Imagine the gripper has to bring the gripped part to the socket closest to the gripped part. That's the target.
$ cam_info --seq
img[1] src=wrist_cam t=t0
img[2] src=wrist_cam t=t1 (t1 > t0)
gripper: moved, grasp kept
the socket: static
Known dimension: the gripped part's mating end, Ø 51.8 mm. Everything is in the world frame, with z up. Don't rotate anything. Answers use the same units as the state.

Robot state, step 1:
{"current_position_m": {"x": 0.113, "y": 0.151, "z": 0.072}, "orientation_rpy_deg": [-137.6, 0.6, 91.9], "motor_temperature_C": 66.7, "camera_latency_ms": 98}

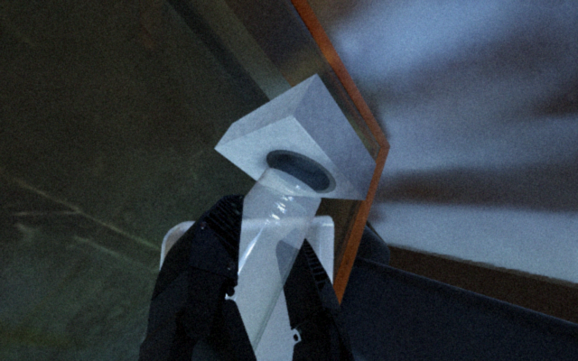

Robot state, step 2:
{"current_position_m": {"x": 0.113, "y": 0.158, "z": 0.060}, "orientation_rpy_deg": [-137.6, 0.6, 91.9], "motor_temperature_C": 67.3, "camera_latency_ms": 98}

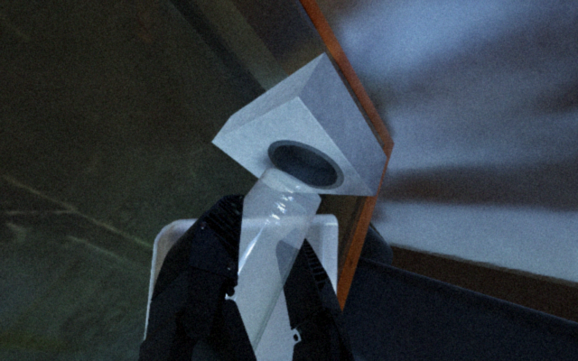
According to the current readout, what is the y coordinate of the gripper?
0.158 m
